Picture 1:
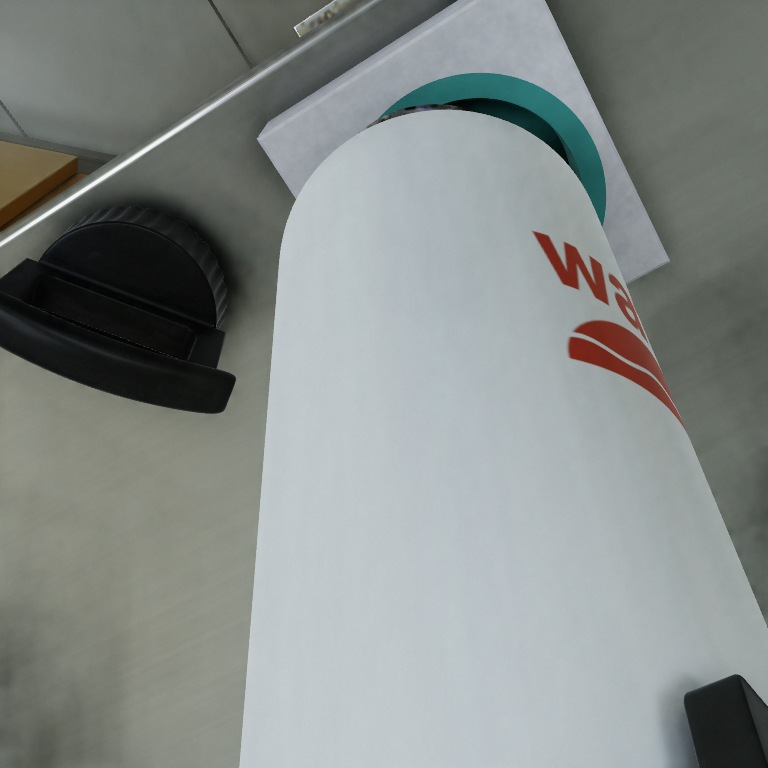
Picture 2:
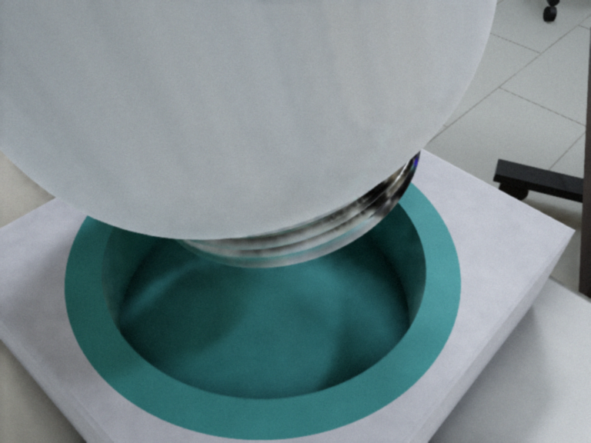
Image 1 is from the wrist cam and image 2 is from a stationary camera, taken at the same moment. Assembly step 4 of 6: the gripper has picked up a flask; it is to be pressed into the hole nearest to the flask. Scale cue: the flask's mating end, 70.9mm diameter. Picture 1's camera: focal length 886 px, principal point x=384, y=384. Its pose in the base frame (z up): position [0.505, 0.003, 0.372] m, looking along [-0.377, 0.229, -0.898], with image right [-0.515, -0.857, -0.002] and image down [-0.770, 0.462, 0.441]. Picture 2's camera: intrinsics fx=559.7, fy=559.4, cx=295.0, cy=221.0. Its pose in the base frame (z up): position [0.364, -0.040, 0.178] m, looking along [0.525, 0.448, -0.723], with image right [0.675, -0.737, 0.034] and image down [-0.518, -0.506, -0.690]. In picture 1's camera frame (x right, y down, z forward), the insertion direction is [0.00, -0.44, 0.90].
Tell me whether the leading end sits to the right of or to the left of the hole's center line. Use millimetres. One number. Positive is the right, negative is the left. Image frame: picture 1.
-16
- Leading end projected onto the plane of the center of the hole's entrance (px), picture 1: x=426, y=186
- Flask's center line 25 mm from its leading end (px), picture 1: x=435, y=241
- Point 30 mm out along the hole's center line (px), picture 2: x=265, y=145
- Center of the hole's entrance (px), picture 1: x=474, y=210
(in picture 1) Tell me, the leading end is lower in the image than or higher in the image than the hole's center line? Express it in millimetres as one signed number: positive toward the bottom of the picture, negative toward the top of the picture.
-8
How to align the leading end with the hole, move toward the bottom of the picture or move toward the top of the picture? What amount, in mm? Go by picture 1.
8 mm down
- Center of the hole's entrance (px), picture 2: x=266, y=249
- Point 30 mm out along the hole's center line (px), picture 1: x=483, y=236
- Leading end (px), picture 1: x=428, y=197
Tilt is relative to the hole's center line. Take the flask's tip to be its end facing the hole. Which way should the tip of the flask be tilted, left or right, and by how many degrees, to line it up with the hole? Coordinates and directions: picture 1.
Right, 3 degrees
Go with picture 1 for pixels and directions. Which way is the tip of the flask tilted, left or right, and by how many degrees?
Left, 3 degrees
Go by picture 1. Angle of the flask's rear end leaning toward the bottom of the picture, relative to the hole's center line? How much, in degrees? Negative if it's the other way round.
16
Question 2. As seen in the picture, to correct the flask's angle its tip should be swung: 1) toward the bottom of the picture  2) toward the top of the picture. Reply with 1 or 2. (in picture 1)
1
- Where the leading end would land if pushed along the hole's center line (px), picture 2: x=281, y=196
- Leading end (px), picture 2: x=282, y=153
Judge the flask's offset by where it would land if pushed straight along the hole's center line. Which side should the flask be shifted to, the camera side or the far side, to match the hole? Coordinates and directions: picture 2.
The camera side, 18 mm.
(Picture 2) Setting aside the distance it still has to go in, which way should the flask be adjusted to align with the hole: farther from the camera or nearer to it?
Nearer
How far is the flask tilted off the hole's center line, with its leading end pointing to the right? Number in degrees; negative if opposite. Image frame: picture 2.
15
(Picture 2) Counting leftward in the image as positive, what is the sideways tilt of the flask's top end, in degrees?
15°
